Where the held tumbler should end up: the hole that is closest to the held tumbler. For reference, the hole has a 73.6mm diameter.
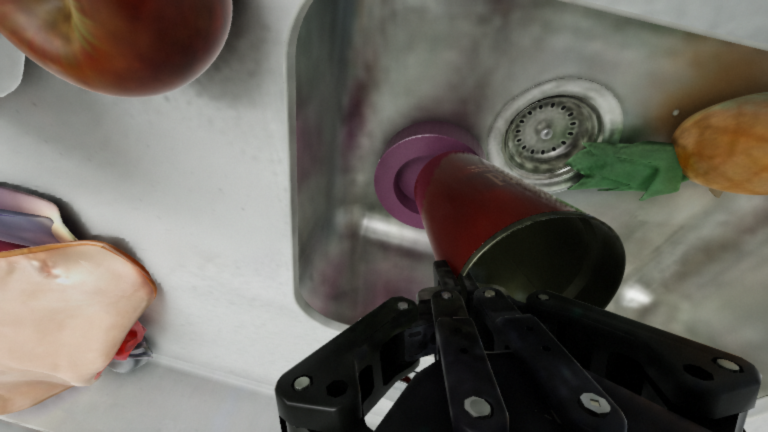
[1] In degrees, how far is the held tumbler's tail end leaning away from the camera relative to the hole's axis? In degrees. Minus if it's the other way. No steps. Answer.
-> -13
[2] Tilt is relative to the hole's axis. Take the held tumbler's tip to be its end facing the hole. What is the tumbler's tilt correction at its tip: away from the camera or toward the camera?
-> The tip needs 13° toward the camera.
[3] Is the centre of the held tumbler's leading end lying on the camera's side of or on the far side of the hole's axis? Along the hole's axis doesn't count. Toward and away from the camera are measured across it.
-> camera's side
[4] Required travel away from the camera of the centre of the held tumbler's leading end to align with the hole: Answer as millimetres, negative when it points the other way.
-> 16.9
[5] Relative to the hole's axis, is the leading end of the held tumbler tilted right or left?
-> left
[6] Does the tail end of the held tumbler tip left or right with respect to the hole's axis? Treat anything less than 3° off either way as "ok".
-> right
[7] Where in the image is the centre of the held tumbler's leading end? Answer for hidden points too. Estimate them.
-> [451, 187]
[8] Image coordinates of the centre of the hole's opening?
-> [429, 188]
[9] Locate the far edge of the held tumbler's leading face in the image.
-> [450, 220]
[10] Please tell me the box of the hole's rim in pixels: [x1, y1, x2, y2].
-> [393, 155, 467, 216]
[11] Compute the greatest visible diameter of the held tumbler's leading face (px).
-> 78 px
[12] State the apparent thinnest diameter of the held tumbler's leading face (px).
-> 66 px
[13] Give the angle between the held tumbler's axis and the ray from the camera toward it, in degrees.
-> 29°
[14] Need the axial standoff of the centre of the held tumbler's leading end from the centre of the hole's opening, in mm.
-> 21.0 mm
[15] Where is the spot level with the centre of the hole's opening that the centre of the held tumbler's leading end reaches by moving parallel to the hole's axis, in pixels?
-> [451, 174]
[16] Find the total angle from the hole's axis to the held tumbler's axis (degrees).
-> 22°
